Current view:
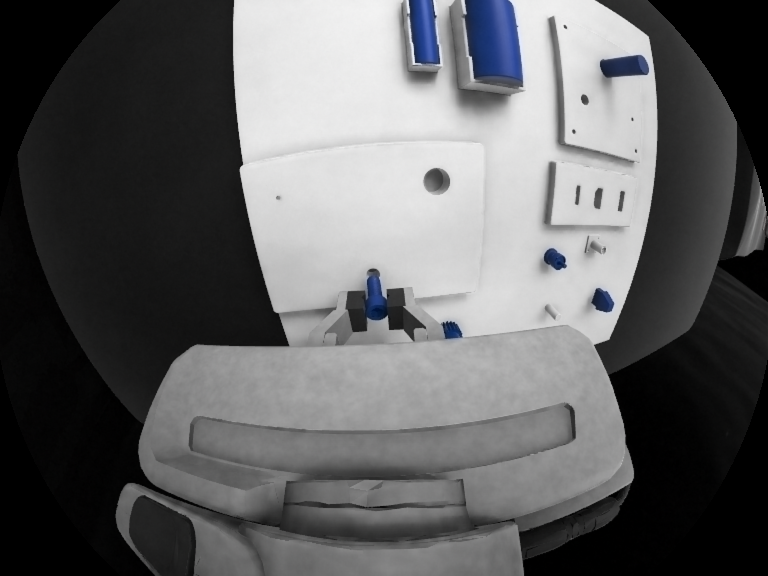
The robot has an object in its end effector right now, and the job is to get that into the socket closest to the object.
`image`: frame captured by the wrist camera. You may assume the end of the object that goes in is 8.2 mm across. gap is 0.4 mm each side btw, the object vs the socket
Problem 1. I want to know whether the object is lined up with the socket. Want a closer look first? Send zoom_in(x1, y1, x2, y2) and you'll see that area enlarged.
zoom_in(320, 230, 420, 330)
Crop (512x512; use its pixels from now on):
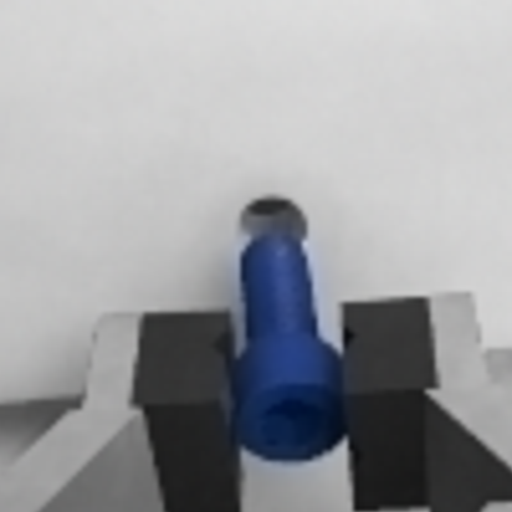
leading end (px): [273, 259]
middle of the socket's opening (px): [271, 230]
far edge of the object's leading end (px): [277, 285]
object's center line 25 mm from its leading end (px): [291, 405]
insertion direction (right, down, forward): [-0.09, -0.48, 0.87]
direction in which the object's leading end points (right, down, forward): [-0.10, -0.65, 0.75]
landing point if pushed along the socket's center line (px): [268, 219]
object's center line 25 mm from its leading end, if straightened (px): [287, 367]
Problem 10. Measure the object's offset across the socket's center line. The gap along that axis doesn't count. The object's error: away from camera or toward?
Toward the camera.
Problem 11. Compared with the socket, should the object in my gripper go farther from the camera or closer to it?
It should go farther from the camera.
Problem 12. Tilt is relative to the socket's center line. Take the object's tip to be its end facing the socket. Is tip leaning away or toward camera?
toward
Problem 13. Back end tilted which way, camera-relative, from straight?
Away from the camera.
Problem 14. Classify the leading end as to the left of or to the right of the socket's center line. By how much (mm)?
left, 0.2 mm
